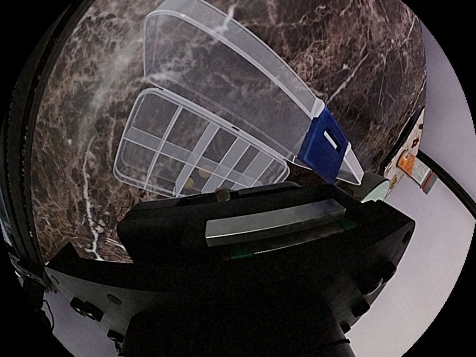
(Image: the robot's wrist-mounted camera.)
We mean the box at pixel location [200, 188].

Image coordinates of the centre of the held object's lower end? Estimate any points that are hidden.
[221, 191]
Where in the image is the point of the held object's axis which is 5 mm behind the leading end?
[222, 196]
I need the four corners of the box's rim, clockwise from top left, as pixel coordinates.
[194, 167], [224, 178], [204, 206], [176, 198]
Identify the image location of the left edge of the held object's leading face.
[214, 192]
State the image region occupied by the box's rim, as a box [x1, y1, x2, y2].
[176, 167, 224, 206]
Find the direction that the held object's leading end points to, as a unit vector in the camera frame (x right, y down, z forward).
[-0.14, -0.63, 0.77]
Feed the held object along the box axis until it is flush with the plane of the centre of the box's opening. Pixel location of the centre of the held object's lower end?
[220, 188]
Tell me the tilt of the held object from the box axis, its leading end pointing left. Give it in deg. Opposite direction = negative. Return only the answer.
-10
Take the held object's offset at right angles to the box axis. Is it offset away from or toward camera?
Away
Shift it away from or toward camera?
Toward
